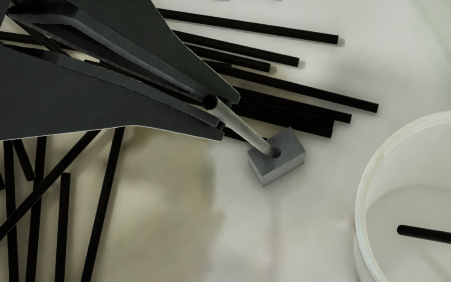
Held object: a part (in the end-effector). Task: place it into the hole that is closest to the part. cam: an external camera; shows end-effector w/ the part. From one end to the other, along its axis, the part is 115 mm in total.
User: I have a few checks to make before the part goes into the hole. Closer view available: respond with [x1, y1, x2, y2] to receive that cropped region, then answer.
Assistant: [220, 100, 320, 200]
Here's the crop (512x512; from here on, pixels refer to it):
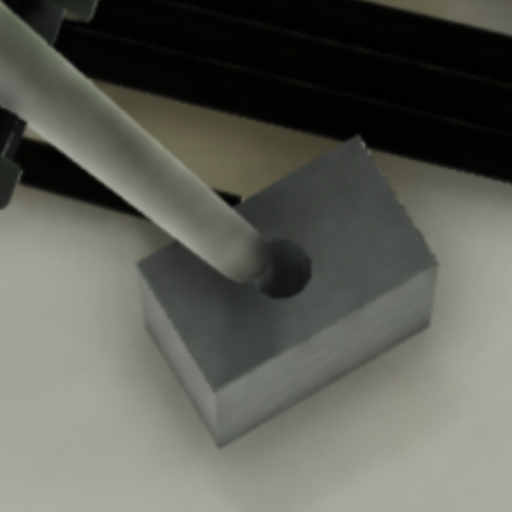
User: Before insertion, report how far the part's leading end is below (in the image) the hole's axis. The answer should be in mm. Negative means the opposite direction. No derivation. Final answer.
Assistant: -0.5
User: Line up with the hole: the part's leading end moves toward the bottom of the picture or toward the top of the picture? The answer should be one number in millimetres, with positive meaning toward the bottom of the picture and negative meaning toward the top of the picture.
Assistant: 0.5
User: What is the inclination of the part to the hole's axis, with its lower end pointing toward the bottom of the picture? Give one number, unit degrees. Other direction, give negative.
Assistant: -8
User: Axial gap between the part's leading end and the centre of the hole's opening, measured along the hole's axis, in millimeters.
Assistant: Can't tell exactly when looking along the axis: probably 0 to 10 mm. A side view would help.
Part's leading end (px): (244, 255)
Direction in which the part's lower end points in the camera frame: [0.18, 0.12, 0.98]
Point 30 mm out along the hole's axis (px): (280, 168)
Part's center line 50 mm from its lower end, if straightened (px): (236, 71)
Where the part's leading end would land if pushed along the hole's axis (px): (244, 263)
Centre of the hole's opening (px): (280, 269)
